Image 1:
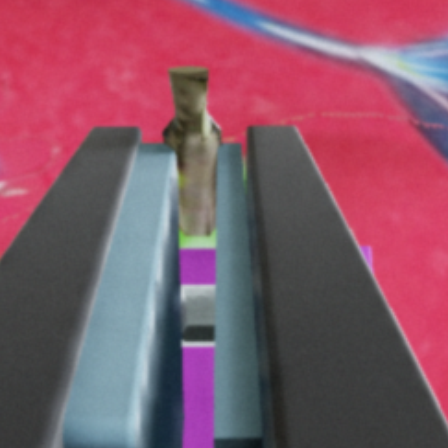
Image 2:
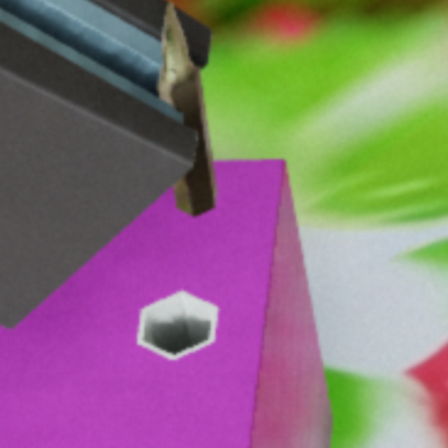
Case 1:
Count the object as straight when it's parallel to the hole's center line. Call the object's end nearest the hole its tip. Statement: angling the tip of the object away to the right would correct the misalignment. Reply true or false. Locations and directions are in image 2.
true
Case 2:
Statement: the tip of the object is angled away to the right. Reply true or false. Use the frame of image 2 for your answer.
false
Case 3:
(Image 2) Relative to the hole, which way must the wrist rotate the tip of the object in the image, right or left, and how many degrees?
Right, 2 degrees
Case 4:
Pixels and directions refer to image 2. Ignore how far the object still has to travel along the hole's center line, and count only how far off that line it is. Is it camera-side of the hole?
Yes.
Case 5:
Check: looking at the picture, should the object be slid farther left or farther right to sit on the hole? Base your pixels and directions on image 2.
Farther left
